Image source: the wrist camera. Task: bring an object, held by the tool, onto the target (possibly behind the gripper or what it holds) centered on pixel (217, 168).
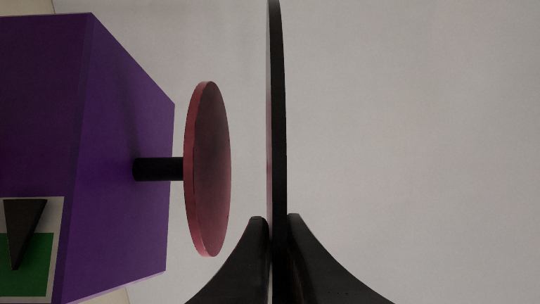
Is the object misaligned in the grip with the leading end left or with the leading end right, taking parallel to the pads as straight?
Left
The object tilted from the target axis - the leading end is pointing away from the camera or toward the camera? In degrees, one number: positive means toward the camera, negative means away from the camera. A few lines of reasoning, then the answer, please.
If it were straight, the object would be seen about 87° from end-on
It's seen about 91° from end-on
Its tail end leans 91 - 87 = 4° away from the camera, so its leading end points toward the camera
Answer: 4
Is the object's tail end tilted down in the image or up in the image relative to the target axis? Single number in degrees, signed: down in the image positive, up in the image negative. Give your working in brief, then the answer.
Leading end at (267, 165)
10 mm back along its center line: (288, 165)
If it were straight, that would be at (288, 165)
The difference has a component of 0.2 px down in the image
At about 2.06 px/mm, that's 0.2 / 2.06 = 0.1 mm
Its tail end leans asin(0.1 / 10) = 1° that way, so its leading end points up in the image
Answer: 1
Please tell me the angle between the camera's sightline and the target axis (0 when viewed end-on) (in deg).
78°
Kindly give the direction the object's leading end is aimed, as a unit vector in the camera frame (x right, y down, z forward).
[-1.00, 0.01, -0.02]
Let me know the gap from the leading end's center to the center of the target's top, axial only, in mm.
24.9 mm
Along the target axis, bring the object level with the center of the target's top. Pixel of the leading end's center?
(217, 166)
